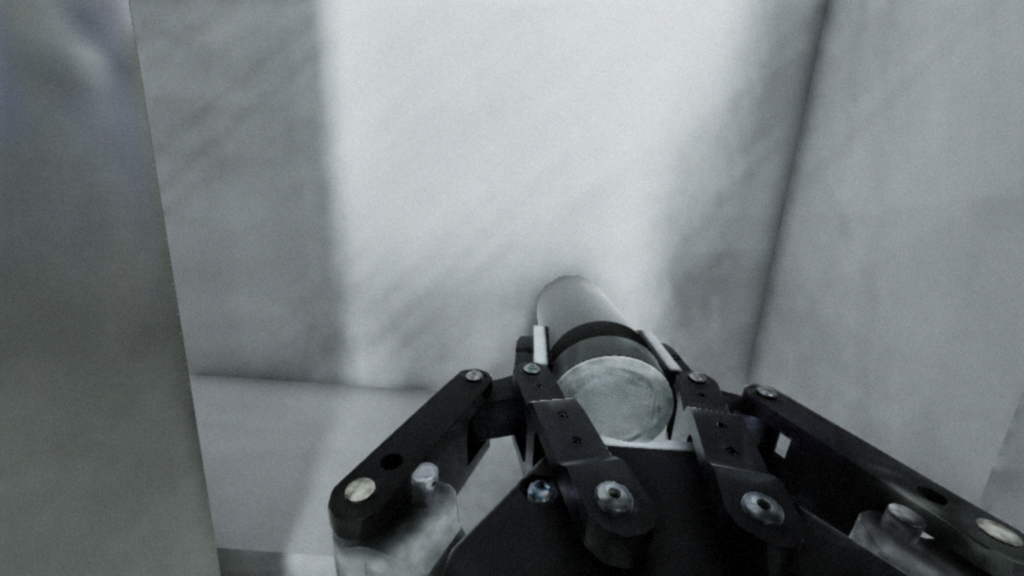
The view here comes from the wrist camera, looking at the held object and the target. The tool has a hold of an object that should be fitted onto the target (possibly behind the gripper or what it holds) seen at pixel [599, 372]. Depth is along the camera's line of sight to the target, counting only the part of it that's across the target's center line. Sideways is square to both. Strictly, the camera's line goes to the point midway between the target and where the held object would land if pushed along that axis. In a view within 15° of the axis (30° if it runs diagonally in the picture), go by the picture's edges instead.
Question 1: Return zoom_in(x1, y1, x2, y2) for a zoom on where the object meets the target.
zoom_in(500, 240, 710, 450)
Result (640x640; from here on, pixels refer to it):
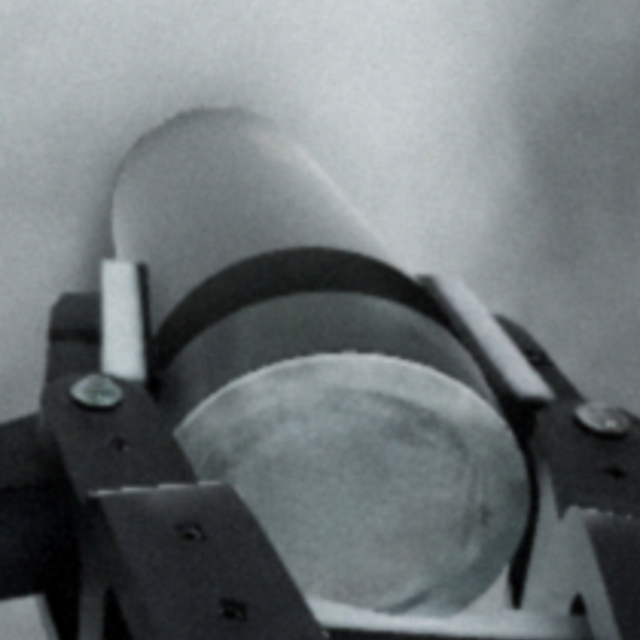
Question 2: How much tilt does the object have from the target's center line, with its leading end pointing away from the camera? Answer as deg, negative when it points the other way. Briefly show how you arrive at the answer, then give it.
If it were straight, the object would be seen about 29° from end-on
It's seen about 39° from end-on
Its back end leans 39 - 29 = 10° further from the camera, so its leading end points nearer to the camera
=> -10
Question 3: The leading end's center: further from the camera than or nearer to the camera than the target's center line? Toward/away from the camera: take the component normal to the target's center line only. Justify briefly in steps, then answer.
Leading end at (315, 439), target at (302, 404)
Gap along the axis ≈ 4.8 mm
Pushed straight on, it lands at (307, 421)
Its miss has a component of 17.6 px further from the camera
Scale that way ≈ 7.53 px/mm
Offset = 17.6 / 7.53 = 2.3 mm
=> Further
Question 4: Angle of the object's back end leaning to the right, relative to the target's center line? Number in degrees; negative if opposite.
-6
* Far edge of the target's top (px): (360, 542)
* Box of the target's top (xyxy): [136, 246, 470, 552]
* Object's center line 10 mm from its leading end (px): (329, 497)
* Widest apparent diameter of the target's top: 336 px
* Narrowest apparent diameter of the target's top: 302 px
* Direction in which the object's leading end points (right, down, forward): [0.06, -0.40, 0.92]
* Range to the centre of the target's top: 14.6 cm
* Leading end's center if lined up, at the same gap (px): (309, 422)
